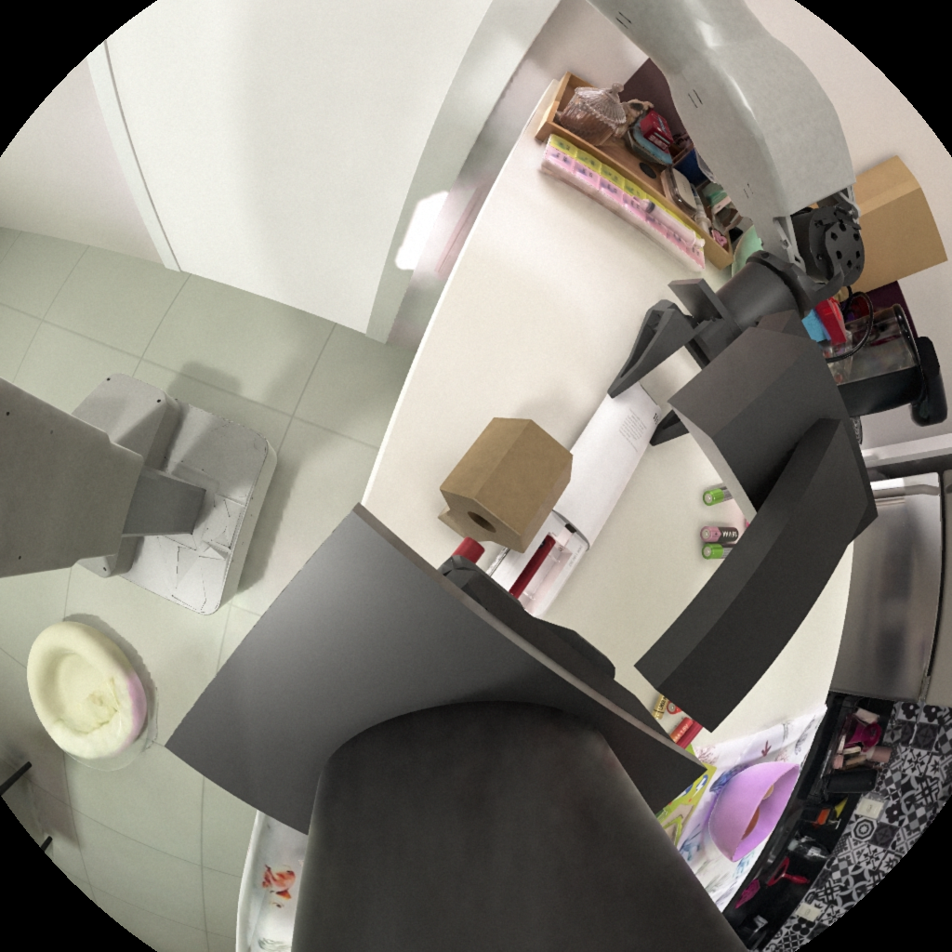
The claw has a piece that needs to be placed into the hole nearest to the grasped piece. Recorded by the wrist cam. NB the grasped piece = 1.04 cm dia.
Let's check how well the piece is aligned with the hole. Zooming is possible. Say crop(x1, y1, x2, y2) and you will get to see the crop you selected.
crop(440, 490, 540, 590)
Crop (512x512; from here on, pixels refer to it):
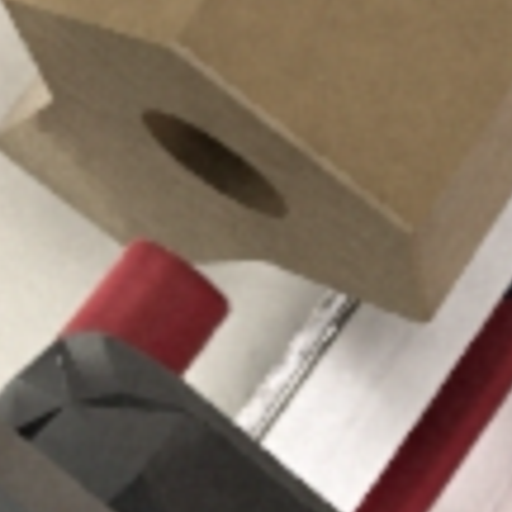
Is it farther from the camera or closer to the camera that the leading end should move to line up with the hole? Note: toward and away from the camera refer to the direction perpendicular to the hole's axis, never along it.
farther
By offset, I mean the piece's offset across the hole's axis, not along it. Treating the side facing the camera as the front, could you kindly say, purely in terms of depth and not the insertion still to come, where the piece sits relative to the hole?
In front of it
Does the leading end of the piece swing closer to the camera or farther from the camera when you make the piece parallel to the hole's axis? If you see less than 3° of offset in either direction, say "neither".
neither
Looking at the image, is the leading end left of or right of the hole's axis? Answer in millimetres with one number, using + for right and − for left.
3.2
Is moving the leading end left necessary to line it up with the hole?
yes
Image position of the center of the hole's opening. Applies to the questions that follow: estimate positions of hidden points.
[215, 164]
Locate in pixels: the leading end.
[186, 269]
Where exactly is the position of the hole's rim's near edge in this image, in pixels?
[227, 146]
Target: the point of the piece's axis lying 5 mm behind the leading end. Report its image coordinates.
[150, 316]
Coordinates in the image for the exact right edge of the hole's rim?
[288, 216]
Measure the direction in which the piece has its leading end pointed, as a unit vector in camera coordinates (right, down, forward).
[0.60, -0.74, 0.30]
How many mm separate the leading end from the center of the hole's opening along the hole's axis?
10.0 mm
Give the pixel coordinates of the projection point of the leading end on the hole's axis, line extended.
[148, 257]
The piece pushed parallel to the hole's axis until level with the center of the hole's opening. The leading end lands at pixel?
[254, 173]
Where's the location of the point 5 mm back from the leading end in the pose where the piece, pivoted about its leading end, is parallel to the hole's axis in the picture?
[152, 317]
